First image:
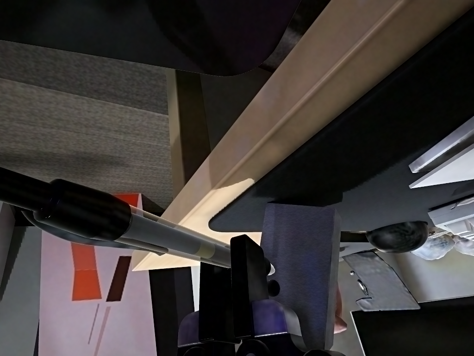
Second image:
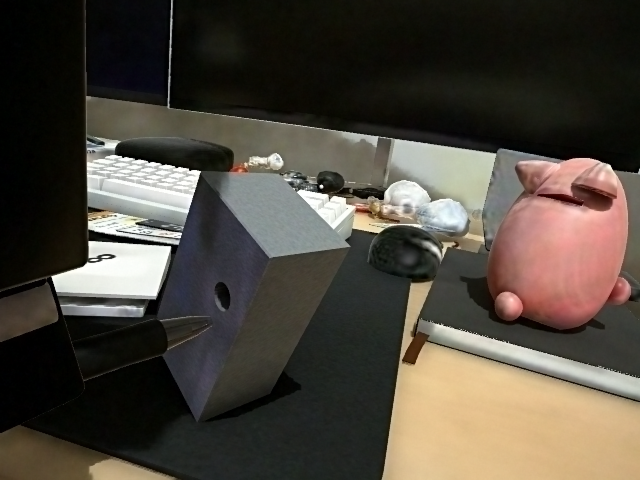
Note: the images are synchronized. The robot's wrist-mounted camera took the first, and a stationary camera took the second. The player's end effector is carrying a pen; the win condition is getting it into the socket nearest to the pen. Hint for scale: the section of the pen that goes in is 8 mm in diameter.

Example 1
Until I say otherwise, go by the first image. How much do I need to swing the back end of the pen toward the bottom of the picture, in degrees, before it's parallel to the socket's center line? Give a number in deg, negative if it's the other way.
4

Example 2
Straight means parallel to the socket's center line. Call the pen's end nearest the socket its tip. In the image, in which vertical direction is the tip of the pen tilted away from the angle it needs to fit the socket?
Down
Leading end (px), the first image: (272, 270)
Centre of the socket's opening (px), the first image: (272, 288)
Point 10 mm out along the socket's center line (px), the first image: (266, 288)
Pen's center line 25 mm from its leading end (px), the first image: (256, 265)
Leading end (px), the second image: (210, 321)
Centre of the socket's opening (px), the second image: (222, 296)
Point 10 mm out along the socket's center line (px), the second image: (194, 302)
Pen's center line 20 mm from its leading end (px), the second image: (150, 338)
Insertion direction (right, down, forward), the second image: [0.71, -0.08, 0.70]
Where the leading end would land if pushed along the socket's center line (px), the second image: (214, 320)
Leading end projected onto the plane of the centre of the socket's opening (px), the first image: (273, 270)

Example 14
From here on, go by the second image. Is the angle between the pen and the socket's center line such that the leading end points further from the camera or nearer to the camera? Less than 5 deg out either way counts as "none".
none

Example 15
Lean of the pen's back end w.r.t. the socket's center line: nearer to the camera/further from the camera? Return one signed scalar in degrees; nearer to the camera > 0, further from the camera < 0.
-3
